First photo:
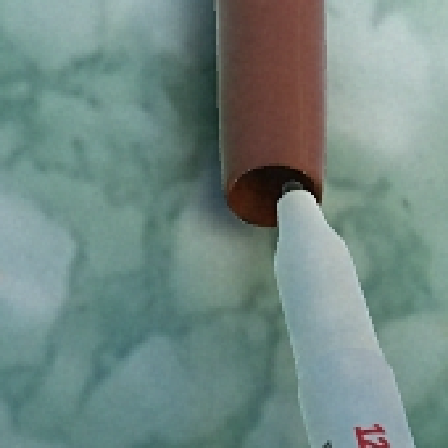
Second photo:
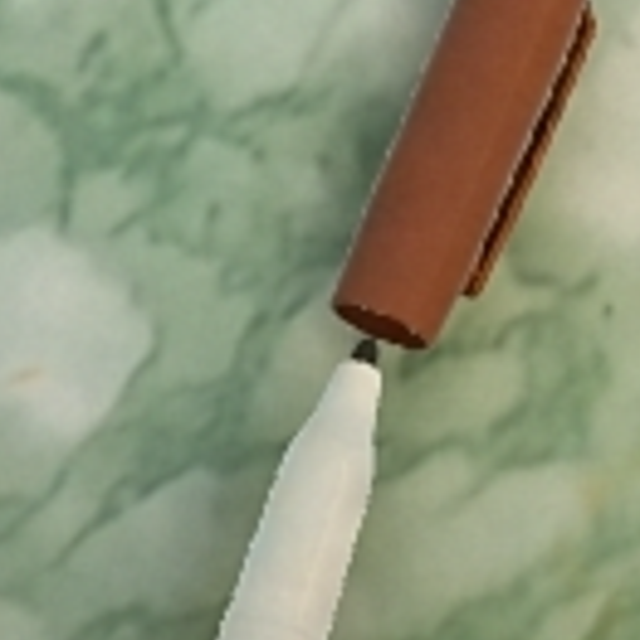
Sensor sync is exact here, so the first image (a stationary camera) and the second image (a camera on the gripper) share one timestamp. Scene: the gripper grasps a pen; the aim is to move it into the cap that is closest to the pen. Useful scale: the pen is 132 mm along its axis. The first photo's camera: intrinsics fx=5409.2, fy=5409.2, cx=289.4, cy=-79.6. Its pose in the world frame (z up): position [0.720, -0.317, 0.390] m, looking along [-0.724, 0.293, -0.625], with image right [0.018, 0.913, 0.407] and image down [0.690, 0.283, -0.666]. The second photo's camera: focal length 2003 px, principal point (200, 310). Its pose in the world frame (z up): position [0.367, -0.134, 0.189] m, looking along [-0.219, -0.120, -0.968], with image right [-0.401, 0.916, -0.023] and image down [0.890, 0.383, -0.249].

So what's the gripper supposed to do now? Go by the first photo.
Swing the pen's tail end 9.1° to the left and 7.7° further from the camera, pivoting on its leading end. Move the pen 1.8 mm to the left and 4.6 mm further from the camera. Then guide it straight in.
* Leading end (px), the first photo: (290, 183)
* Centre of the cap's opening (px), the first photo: (273, 196)
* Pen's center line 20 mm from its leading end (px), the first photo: (323, 304)
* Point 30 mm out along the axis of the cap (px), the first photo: (276, 409)
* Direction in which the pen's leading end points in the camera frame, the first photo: [-0.17, -0.58, 0.79]
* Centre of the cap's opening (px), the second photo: (380, 327)
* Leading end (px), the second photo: (371, 338)
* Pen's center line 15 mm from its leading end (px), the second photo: (322, 485)
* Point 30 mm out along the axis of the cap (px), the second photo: (253, 622)
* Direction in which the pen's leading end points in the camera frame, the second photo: [0.32, -0.86, 0.39]
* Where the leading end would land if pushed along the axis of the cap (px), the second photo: (381, 313)
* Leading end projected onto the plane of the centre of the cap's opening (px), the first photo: (290, 166)
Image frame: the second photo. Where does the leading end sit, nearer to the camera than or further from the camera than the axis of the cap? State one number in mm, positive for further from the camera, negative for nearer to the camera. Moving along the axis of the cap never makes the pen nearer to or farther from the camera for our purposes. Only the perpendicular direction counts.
-4.9
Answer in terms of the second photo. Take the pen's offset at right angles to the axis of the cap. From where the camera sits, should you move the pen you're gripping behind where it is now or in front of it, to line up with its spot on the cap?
Behind
